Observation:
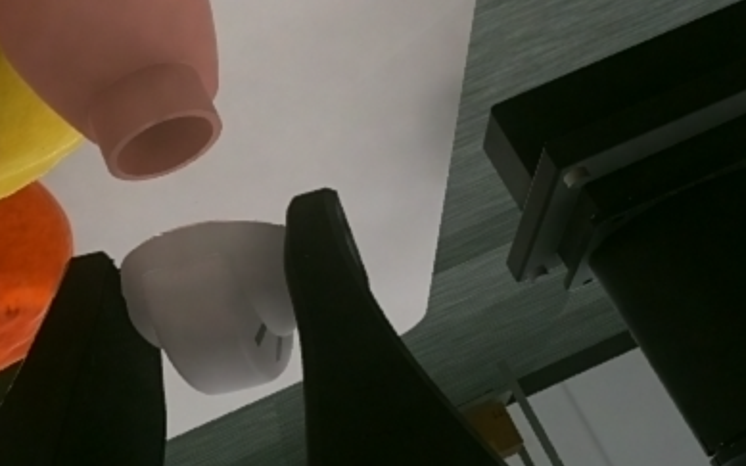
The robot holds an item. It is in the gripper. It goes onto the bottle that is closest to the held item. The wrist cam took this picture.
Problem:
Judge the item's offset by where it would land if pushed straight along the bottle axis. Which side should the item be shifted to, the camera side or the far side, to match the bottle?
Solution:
The camera side, 2 mm.
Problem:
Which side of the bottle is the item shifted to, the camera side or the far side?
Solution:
The far side, 2 mm.
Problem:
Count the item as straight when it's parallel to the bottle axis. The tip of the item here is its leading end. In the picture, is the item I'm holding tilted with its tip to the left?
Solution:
No
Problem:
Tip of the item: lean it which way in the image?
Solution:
Left
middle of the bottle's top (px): (165, 146)
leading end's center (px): (215, 256)
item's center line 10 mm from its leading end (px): (223, 321)
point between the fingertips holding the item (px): (221, 275)
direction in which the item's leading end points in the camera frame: [-0.10, -0.85, 0.52]
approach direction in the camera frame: [-0.37, -0.78, 0.51]
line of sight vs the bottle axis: 63°
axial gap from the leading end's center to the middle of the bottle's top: 0.019 m
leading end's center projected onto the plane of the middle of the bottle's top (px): (168, 150)
